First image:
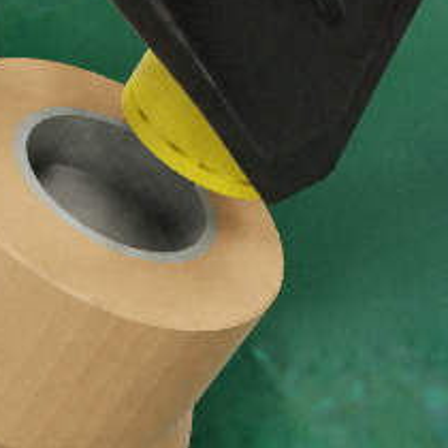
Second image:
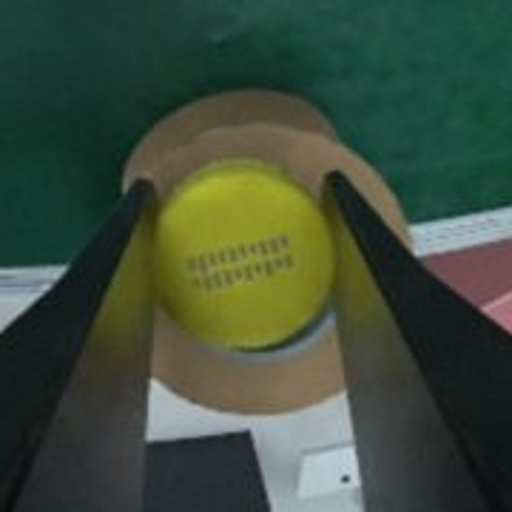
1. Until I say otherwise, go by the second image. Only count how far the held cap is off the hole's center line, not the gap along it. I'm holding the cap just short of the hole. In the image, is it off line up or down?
up

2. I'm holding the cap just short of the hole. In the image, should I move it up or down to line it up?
down

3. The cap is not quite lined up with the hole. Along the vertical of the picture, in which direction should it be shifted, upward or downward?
Downward

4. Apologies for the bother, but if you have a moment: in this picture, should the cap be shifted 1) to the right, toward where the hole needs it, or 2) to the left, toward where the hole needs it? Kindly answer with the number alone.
1

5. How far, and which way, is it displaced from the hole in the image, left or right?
4.2 mm left

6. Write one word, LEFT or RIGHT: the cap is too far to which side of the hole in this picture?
LEFT
